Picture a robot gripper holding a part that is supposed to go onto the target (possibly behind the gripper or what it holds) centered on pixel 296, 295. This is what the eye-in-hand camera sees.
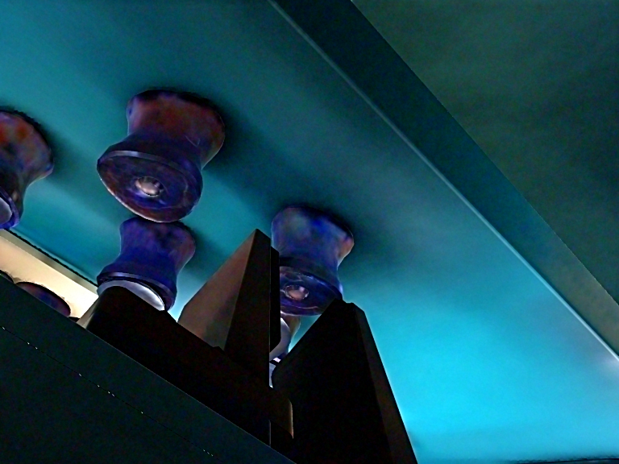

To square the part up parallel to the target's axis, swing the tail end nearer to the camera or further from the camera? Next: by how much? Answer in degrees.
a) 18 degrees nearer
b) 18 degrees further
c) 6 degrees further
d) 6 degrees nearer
b

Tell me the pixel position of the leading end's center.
(249,333)

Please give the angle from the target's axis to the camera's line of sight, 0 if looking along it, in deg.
59

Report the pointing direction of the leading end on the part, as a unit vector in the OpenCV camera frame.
[0.12, -0.55, 0.83]

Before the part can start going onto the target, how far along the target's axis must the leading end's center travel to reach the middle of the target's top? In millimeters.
13.7 mm

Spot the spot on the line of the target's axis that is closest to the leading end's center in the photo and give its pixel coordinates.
(286,342)

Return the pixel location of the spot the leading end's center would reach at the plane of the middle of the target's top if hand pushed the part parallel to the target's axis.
(262,287)

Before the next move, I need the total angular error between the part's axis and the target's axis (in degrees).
18
